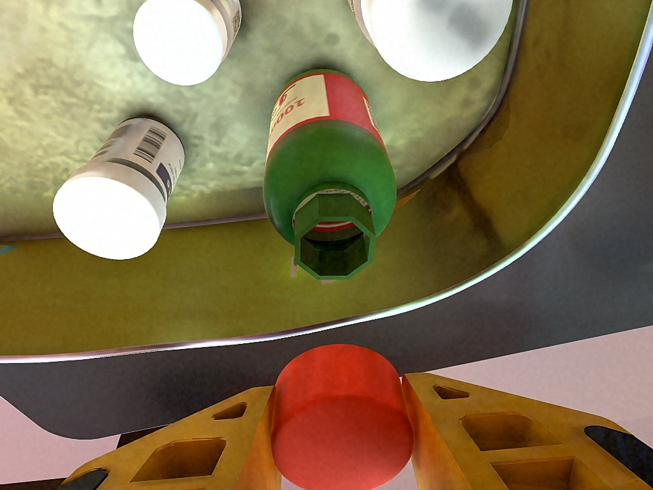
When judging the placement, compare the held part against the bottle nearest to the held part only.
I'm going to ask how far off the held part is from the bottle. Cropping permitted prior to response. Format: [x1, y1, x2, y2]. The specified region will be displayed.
[150, 90, 550, 490]
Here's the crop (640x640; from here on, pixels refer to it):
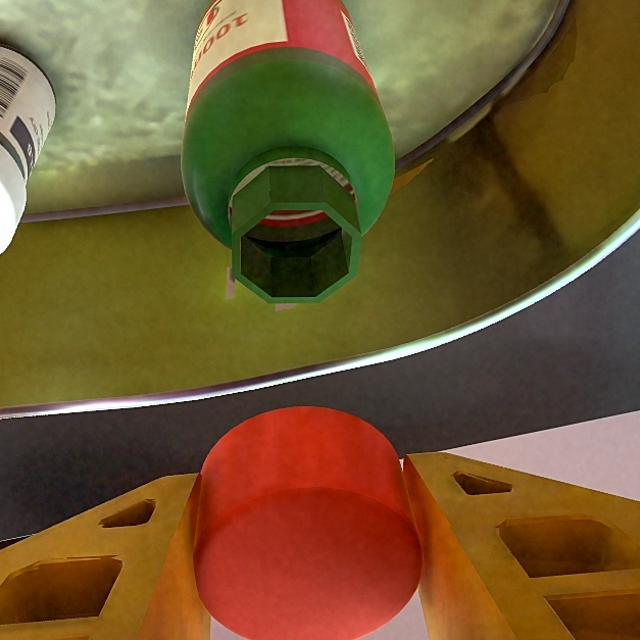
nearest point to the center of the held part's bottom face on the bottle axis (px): (312, 425)
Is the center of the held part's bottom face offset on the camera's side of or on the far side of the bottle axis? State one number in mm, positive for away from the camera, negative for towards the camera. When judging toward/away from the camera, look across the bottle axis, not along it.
12.3
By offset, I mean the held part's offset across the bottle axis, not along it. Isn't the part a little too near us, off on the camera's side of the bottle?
No
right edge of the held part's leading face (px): (402, 475)
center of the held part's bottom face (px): (301, 484)
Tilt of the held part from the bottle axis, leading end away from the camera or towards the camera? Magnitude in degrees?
away, 11°
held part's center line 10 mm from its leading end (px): (305, 545)
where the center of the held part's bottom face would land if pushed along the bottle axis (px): (287, 313)
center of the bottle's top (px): (295, 256)
